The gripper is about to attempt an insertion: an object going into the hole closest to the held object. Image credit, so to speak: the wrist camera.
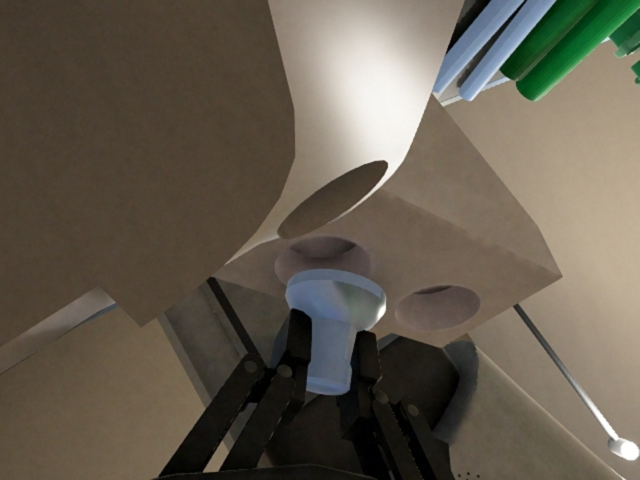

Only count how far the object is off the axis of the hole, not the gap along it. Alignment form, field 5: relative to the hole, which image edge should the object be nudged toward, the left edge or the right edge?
Left edge
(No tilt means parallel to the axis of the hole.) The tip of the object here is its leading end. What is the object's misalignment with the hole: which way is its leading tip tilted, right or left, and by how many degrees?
Right, 11 degrees
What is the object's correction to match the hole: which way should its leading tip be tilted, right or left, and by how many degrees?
Left, 11 degrees
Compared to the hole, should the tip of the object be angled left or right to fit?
Left.
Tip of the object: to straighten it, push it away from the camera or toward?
Away
